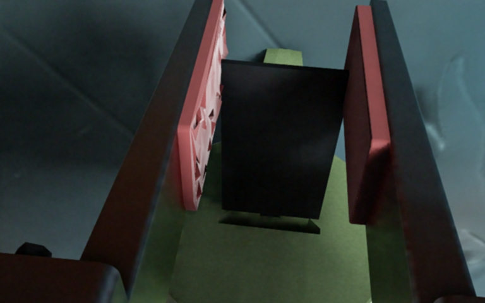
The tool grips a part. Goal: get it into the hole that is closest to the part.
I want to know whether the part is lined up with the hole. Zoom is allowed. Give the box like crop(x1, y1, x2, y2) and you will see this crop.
crop(150, 0, 410, 260)
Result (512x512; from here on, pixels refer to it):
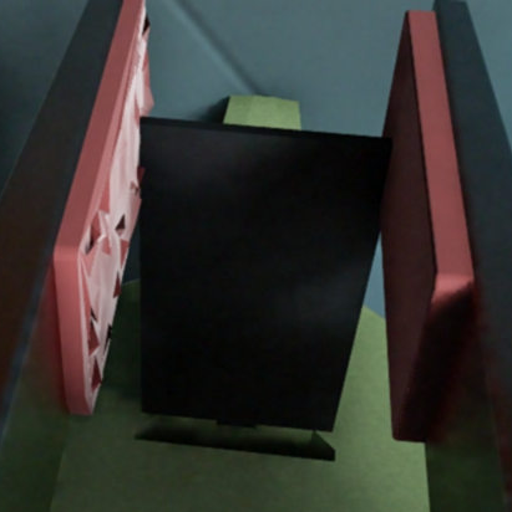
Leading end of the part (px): (236, 422)
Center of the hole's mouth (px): (235, 435)
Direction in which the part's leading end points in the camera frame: [-0.02, 0.67, 0.74]
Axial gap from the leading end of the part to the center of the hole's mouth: 0.1 mm
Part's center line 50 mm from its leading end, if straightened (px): (269, 169)
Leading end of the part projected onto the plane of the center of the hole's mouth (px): (236, 422)
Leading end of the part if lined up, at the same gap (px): (235, 434)
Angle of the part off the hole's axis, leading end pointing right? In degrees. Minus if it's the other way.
+1
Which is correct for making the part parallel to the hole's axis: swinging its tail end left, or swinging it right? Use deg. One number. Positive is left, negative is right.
-1
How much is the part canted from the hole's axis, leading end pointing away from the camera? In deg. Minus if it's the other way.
+1
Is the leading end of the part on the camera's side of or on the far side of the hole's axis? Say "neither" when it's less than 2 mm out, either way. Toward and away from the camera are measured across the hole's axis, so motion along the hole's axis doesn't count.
Far side
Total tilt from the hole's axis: 1°
